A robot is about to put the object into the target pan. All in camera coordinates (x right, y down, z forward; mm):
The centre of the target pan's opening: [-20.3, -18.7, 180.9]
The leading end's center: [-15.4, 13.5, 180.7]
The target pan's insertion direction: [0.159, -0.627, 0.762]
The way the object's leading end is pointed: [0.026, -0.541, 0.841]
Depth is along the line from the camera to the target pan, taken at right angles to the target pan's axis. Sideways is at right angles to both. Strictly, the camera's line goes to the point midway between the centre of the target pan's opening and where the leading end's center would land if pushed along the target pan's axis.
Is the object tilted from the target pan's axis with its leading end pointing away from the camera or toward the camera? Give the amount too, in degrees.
away, 9 degrees
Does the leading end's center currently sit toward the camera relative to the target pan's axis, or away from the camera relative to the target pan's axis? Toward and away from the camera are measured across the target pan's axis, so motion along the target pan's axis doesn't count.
away
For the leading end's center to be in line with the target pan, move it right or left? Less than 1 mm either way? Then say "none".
left
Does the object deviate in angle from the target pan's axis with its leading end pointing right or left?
left
